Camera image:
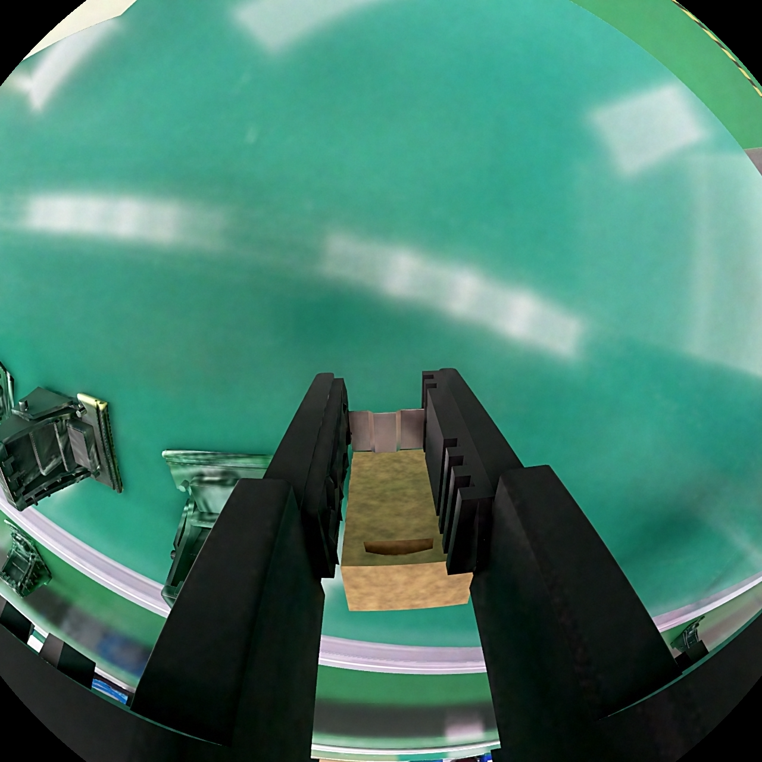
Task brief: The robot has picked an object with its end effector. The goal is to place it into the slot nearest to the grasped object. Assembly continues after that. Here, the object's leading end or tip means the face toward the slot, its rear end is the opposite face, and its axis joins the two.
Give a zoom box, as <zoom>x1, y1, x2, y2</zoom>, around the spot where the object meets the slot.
<zoom>300, 360, 550, 610</zoom>
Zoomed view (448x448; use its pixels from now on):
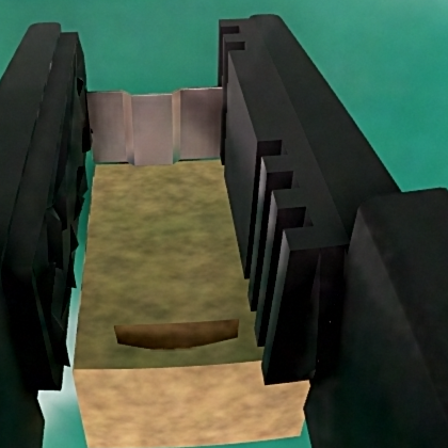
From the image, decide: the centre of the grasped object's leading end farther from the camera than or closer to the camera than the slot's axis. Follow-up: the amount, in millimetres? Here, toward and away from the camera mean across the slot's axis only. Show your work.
Leading end at (159, 157), slot at (177, 335)
Gap along the axis ≈ 33.1 mm
Pushed straight in, it lands at (165, 337)
Its miss has a component of 1.0 px closer to the camera
Scale that way ≈ 4.69 px/mm
Offset = 1.0 / 4.69 = 0.2 mm
Final answer: closer, 0.2 mm
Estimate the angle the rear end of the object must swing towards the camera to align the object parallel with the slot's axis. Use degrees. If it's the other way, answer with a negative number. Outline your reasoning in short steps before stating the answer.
If it were straight, the object would be seen about 59° from end-on
It's seen about 51° from end-on
Its rear end leans 59 - 51 = 8° closer to the camera, so its leading end points farther from the camera
Final answer: -8
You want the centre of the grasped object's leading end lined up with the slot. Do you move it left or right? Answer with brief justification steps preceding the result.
Leading end at (159, 157), slot at (177, 335)
Gap along the axis ≈ 33.1 mm
Pushed straight in, it lands at (165, 337)
Its miss has a component of 12.6 px left
Scale that way ≈ 6.53 px/mm
Offset = 12.6 / 6.53 = 1.9 mm
Final answer: right
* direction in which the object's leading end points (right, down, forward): [0.03, 0.89, 0.46]
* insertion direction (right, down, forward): [0.04, 0.94, 0.34]
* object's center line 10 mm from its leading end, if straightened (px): (157, 83)
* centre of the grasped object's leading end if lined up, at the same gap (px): (175, 156)
